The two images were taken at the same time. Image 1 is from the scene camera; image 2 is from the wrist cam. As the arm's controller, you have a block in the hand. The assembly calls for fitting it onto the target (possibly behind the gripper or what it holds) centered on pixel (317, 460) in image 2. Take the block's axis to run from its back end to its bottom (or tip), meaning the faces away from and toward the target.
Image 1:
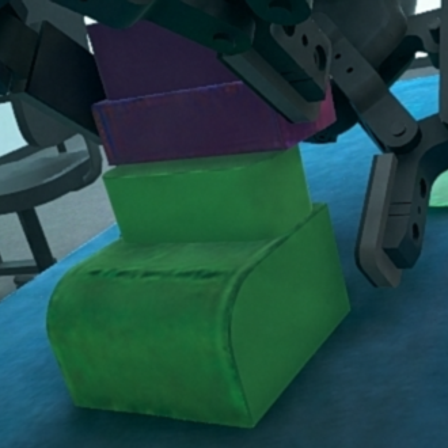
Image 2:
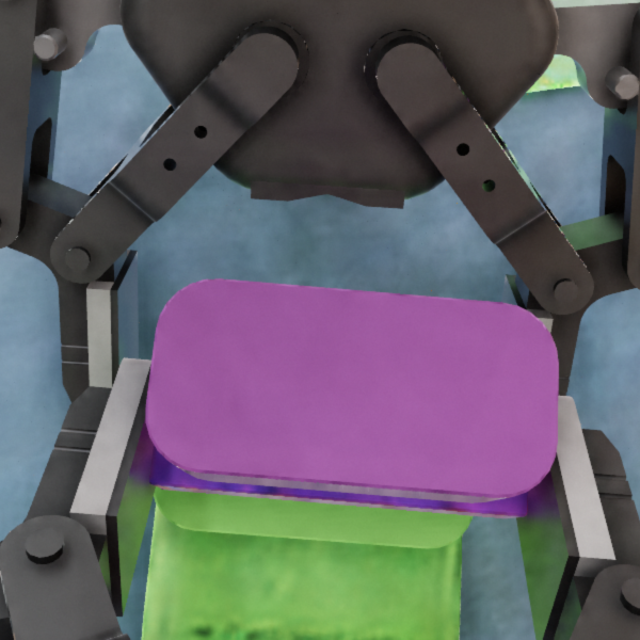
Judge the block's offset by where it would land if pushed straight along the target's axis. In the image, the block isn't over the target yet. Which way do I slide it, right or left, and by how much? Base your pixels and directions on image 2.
Left, 4.3 mm
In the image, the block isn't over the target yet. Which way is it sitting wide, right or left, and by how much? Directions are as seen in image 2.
Right, 4.3 mm
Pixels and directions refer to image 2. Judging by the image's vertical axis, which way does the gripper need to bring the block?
Down
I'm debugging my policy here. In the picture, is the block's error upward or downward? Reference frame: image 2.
Upward
